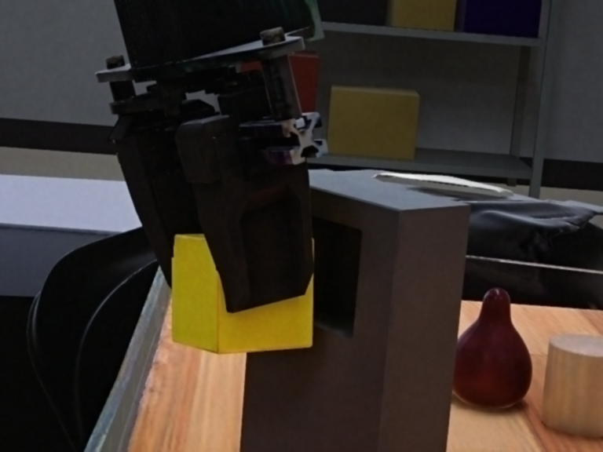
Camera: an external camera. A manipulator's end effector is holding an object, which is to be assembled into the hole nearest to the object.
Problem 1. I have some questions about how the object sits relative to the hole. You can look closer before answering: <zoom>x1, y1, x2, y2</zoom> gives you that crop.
<zoom>140, 110, 450, 420</zoom>
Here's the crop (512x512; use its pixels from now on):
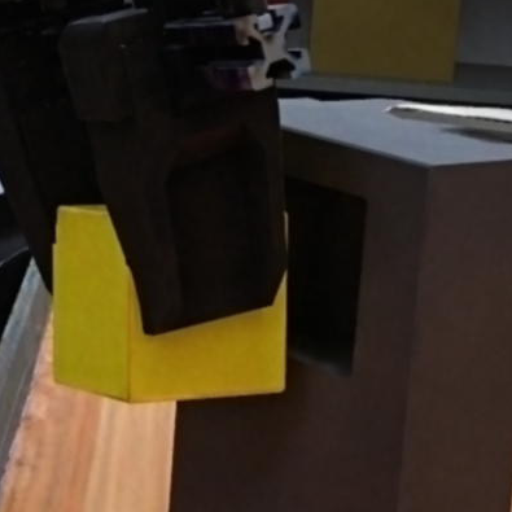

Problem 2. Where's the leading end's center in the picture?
(243, 294)

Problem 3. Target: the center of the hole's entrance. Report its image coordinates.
(302, 270)

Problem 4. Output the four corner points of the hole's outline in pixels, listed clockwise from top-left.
(254, 165), (367, 198), (351, 380), (241, 338)

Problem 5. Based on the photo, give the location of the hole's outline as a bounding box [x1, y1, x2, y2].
[241, 165, 367, 380]

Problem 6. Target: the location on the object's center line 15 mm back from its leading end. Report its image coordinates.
(165, 298)

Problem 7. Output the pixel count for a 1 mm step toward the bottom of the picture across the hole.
6.0

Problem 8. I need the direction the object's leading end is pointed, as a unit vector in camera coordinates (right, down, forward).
[0.85, -0.02, 0.52]

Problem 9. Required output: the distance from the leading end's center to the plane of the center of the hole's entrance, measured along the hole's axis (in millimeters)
6.0

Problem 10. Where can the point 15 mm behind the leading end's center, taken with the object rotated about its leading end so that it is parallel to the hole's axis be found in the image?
(172, 302)

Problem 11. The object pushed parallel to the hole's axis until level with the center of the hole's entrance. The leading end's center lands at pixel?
(271, 291)

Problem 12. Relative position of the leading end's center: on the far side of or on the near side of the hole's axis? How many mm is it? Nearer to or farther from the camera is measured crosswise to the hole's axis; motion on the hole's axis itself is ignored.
8.7 mm to the far side

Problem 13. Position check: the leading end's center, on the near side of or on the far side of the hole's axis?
far side

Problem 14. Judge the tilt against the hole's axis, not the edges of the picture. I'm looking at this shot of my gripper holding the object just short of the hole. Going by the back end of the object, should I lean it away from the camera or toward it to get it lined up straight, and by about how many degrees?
Toward the camera, 8°

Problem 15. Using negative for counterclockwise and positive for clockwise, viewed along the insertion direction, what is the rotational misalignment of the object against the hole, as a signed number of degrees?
-8°

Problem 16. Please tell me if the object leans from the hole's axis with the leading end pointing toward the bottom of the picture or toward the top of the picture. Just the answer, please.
down

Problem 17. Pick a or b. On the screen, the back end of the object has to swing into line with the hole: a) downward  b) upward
a

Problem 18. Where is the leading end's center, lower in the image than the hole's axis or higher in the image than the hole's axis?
lower

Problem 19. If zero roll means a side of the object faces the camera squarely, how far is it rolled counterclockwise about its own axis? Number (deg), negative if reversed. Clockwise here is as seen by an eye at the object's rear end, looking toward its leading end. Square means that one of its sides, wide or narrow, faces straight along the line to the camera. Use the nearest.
-7
